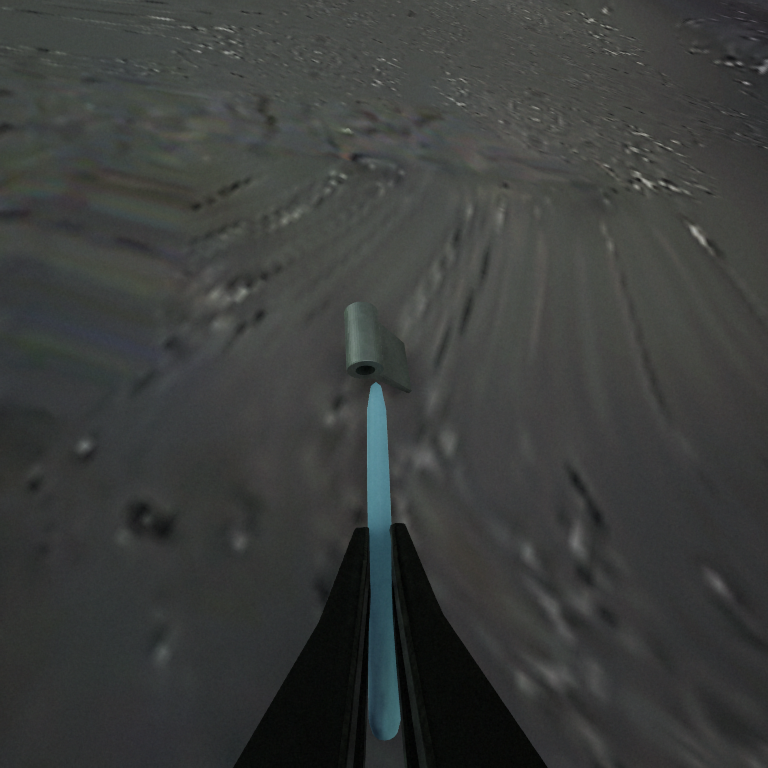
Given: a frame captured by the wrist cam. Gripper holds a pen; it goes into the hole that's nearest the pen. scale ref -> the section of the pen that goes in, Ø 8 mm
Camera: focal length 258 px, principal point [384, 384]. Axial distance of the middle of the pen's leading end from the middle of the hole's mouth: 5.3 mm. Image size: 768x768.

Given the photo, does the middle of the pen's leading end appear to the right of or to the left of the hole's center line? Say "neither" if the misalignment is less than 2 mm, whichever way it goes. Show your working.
Leading end at [375, 381], hole at [365, 370]
Gap along the axis ≈ 5.3 mm
Pushed straight in, it lands at [374, 371]
Its miss has a component of 9.2 px right
Scale that way ≈ 2.25 px/mm
Offset = 9.2 / 2.25 = 4.1 mm
Answer: right
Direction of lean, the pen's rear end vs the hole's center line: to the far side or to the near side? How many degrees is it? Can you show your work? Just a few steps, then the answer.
If it were straight, the pen would be seen about 64° from end-on
It's seen about 68° from end-on
Its rear end leans 68 - 64 = 4° to the far side, so its leading end points to the near side
Answer: far side, 4 degrees
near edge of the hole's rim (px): [364, 365]
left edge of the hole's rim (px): [355, 371]
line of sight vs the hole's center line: 61 degrees
